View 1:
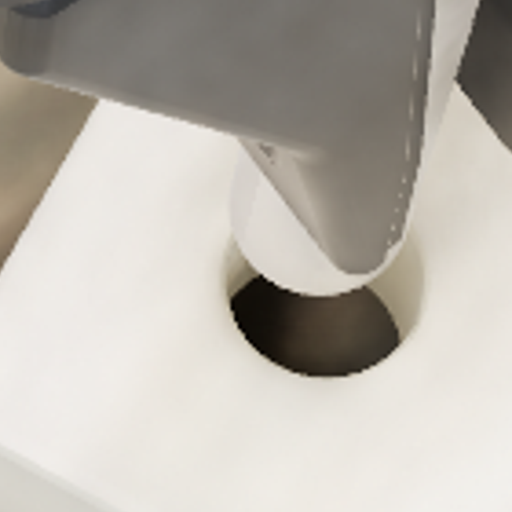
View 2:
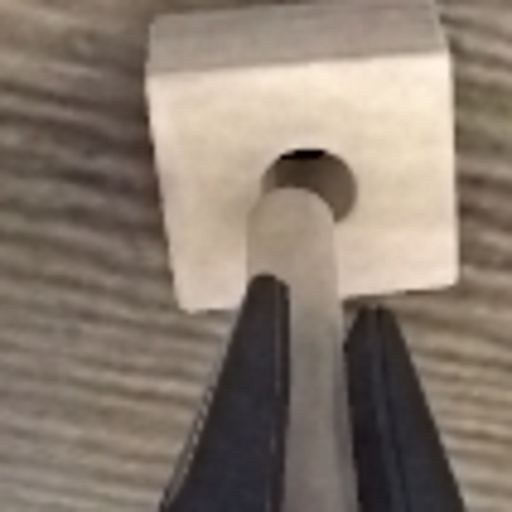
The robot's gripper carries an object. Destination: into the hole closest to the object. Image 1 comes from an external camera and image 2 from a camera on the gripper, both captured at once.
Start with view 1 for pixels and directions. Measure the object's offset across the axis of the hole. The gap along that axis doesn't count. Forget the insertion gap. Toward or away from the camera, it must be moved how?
Toward the camera
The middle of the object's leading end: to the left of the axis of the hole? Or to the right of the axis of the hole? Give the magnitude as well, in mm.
left, 1 mm
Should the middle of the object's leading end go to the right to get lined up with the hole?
yes
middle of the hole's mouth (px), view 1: [325, 277]
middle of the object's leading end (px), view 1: [318, 211]
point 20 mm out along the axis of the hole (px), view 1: [353, 163]
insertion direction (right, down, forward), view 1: [-0.07, 0.28, 0.96]
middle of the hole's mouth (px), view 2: [307, 192]
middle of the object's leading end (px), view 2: [290, 221]
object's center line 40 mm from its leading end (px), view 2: [302, 495]
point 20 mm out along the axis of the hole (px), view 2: [318, 307]
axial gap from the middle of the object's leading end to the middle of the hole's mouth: 3 mm
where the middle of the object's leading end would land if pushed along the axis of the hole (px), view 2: [289, 208]
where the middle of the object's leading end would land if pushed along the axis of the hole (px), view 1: [315, 225]
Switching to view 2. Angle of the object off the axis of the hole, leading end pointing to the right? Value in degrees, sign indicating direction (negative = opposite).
0.8
